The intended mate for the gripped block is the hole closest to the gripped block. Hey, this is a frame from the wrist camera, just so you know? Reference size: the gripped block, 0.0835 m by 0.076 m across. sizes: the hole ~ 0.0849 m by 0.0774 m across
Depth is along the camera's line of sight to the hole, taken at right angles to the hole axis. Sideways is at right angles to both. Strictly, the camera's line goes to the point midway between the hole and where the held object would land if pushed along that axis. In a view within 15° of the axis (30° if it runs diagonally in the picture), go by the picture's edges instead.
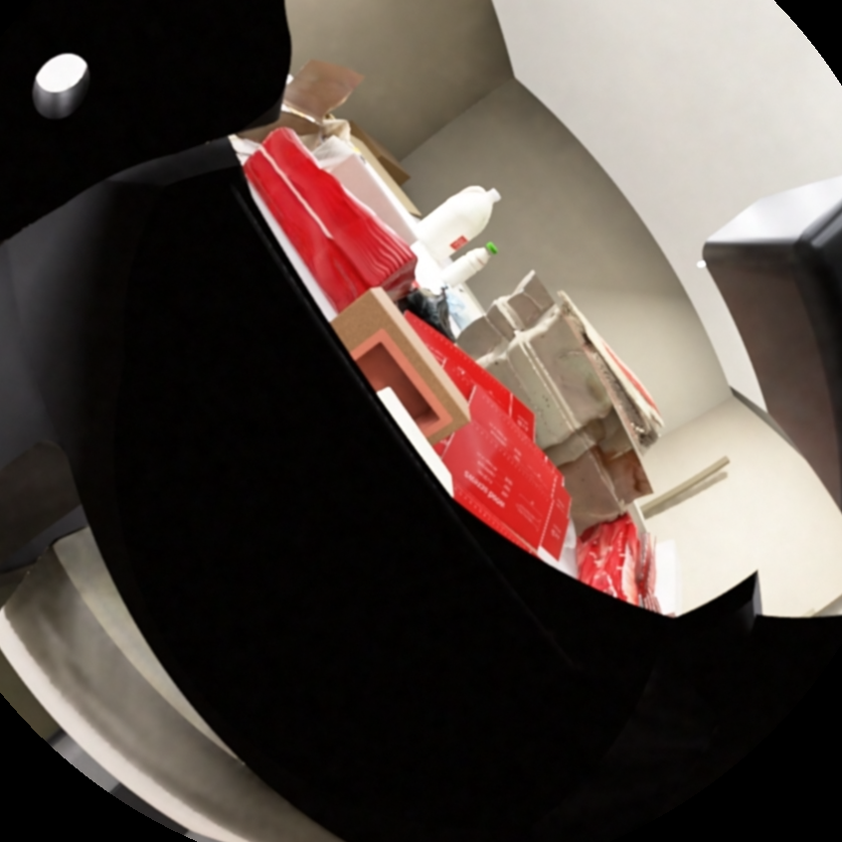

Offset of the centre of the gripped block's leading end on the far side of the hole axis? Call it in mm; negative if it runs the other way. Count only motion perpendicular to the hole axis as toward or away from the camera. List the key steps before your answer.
Leading end at (371, 464), hole at (369, 410)
Gap along the axis ≈ 45.8 mm
Pushed straight in, it lands at (382, 437)
Its miss has a component of 18.4 px away from the camera
Scale that way ≈ 1.11 px/mm
Offset = 18.4 / 1.11 = 16.6 mm
Final answer: 16.6
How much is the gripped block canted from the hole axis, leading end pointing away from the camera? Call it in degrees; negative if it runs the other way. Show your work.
If it were straight, the gripped block would be seen about 32° from end-on
It's seen about 19° from end-on
Its rear end leans 32 - 19 = 13° towards the camera, so its leading end points away from the camera
Final answer: 13
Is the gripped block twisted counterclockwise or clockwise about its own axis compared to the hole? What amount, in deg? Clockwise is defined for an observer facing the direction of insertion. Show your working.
Across its leading end, its midline runs from (341, 419) to (402, 506)
Matched to the hole, that would run from (340, 420) to (403, 505)
So it's rolled about 1° clockwise
Final answer: clockwise, 1 deg
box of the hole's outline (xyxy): [302, 340, 440, 470]
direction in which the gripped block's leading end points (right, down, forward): [0.09, 0.00, 1.00]
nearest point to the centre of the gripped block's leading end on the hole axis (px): (355, 433)
